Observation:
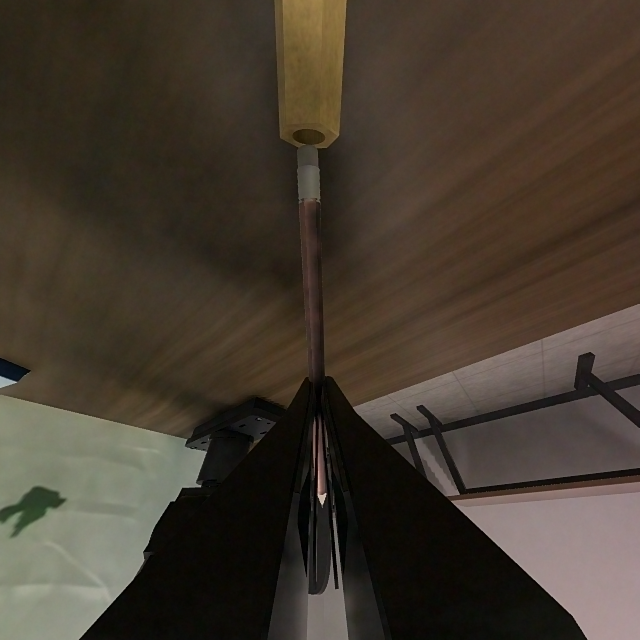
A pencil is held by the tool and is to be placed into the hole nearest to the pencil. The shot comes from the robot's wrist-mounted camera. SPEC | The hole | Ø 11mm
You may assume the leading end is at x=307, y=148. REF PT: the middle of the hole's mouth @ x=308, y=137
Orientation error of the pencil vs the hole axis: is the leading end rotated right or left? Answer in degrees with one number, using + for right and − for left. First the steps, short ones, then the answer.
Leading end at x=307, y=148
50 mm back along its center line: x=313, y=298
If it were straight, that would be at x=306, y=295
The difference has a component of 6.6 px right
At about 2.37 px/mm, that's 6.6 / 2.37 = 2.8 mm
Its rear end leans asin(2.8 / 50) = 3° that way, so its leading end points left
Answer: -3

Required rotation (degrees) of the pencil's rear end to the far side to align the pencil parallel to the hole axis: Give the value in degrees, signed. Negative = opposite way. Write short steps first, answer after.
If it were straight, the pencil would be seen about 72° from end-on
It's seen about 66° from end-on
Its rear end leans 72 - 66 = 6° to the near side, so its leading end points to the far side
Answer: 6

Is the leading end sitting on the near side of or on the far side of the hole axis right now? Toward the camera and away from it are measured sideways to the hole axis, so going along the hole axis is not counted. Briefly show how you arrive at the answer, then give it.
Leading end at x=307, y=148, hole at x=308, y=137
Gap along the axis ≈ 4.0 mm
Pushed straight in, it lands at x=307, y=132
Its miss has a component of 4.5 px to the near side
Scale that way ≈ 1.48 px/mm
Offset = 4.5 / 1.48 = 3.0 mm
Answer: near side

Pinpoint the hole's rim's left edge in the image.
x=292, y=136

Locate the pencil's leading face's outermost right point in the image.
x=317, y=148

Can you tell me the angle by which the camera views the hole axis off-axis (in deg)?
70

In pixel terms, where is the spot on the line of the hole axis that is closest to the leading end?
x=308, y=152
